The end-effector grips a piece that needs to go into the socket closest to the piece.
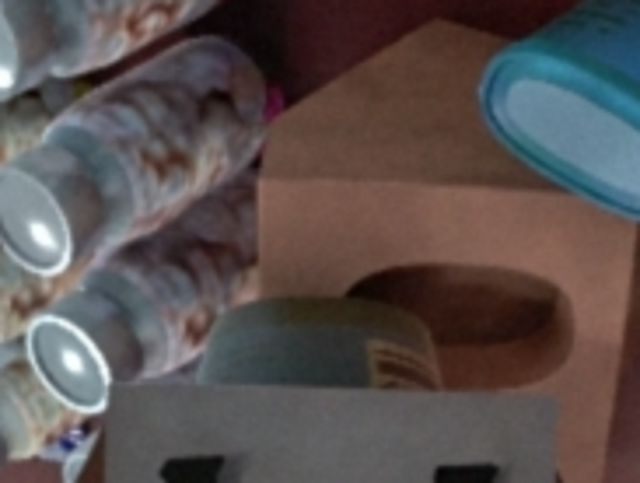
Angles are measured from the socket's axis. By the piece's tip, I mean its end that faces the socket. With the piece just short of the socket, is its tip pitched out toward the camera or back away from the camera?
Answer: Back away from the camera
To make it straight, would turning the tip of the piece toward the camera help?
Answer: Yes
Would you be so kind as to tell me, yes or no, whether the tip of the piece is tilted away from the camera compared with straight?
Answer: Yes
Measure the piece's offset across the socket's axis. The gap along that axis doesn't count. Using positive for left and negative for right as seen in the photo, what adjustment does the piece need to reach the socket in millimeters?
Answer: -24 mm
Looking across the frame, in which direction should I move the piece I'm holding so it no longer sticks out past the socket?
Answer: To the right.
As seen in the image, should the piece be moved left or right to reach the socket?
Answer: Right
